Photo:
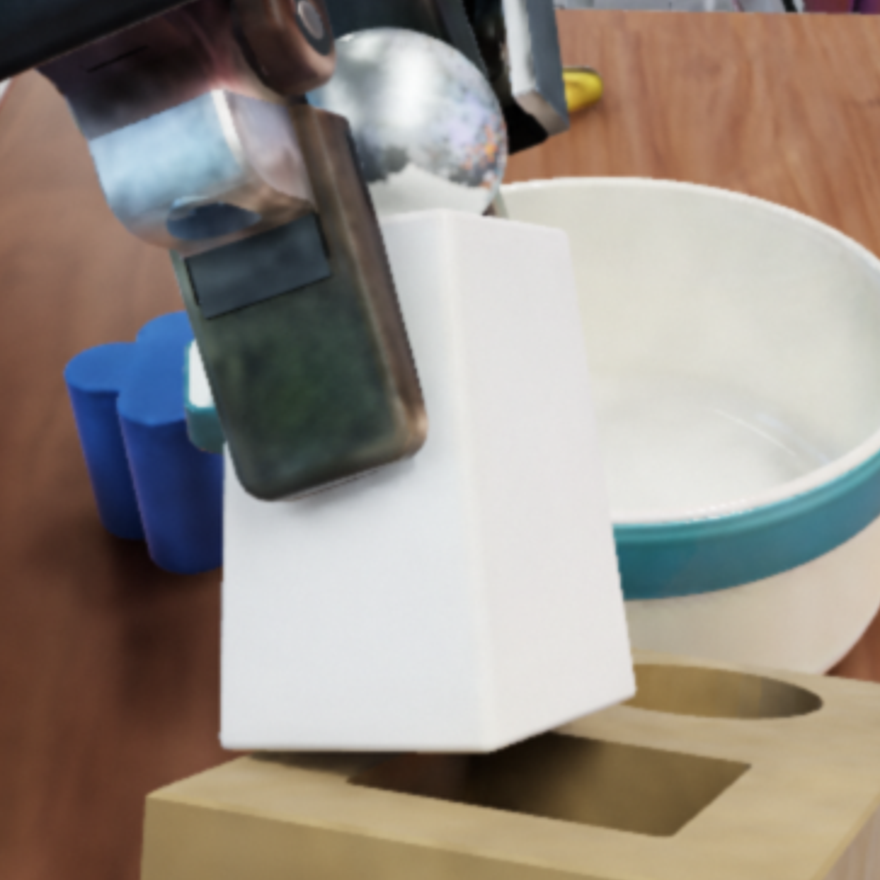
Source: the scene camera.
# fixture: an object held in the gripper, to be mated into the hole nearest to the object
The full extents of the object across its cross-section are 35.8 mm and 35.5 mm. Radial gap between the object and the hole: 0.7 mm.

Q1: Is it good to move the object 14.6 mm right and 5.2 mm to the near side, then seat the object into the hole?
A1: Not yet. Tilt the object's rear end 9° right and 4° to the near side, pivoting on its leading end. Twist it 8° counterclockwise, as seen from its rear end. Then make that move, and guide it straight in.

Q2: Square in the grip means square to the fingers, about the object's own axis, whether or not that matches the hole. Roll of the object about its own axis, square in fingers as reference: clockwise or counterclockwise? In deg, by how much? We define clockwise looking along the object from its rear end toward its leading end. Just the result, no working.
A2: 7° clockwise

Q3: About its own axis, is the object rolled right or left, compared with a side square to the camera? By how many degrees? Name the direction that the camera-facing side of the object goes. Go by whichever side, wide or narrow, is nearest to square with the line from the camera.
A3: 33° left

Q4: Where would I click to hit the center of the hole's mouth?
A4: [561, 772]

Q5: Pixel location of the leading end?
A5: [438, 724]

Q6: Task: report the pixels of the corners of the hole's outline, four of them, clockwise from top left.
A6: [338, 782], [475, 720], [756, 764], [669, 838]

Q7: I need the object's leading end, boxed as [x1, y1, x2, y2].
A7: [213, 698, 642, 754]

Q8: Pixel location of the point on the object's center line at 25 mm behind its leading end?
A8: [421, 510]

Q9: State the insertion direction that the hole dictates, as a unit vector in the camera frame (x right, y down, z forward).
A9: [-0.10, 0.99, 0.11]

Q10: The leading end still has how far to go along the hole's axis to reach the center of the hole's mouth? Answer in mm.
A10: 3.5 mm

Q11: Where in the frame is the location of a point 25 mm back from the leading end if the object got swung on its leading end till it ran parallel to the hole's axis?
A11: [455, 511]

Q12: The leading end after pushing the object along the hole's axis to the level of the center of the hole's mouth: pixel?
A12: [435, 753]

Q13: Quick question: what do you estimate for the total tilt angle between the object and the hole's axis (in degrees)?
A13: 10
